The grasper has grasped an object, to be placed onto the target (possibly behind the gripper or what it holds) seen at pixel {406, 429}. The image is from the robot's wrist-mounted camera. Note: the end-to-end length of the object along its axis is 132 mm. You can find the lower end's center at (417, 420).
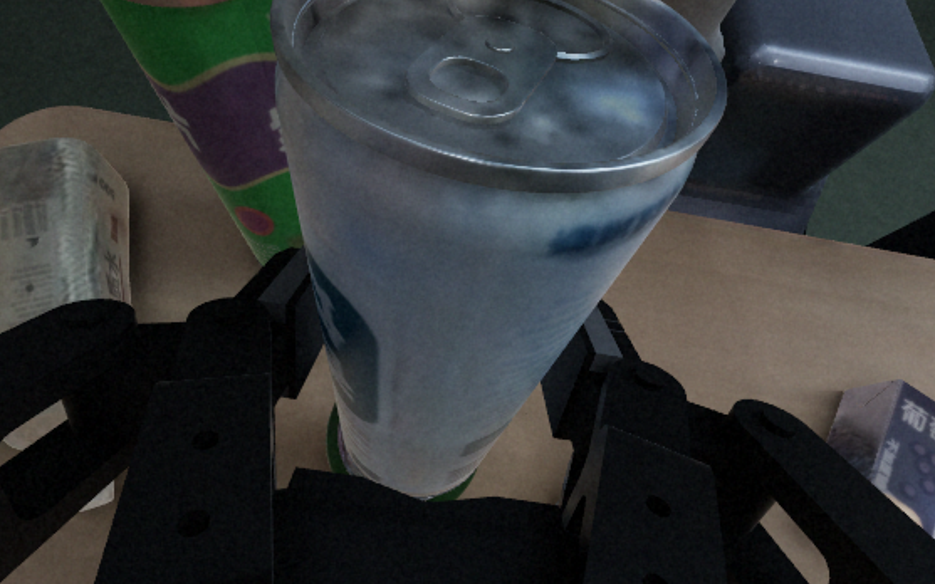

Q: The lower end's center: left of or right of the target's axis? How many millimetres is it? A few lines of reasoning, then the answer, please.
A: Lower end at (417, 420), target at (406, 429)
Gap along the axis ≈ 14.8 mm
Pushed straight on, it lands at (415, 425)
Its miss has a component of 8.5 px right
Scale that way ≈ 2.58 px/mm
Offset = 8.5 / 2.58 = 3.3 mm
=> 3.3 mm right

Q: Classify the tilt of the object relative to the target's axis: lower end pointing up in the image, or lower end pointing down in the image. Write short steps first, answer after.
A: Lower end at (417, 420)
50 mm back along its center line: (431, 356)
If it were straight, that would be at (426, 393)
The difference has a component of 38.1 px up in the image
At about 3.8 px/mm, that's 38.1 / 3.8 = 10.0 mm
Its tail end leans asin(10.0 / 50) = 12° that way, so its lower end points down in the image
=> down
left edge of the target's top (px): (337, 428)
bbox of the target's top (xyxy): [337, 363, 474, 504]
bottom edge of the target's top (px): (404, 504)
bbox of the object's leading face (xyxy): [342, 354, 488, 499]
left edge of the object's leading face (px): (342, 418)
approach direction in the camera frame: [-0.09, 0.38, 0.92]
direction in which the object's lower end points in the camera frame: [-0.12, 0.55, 0.82]
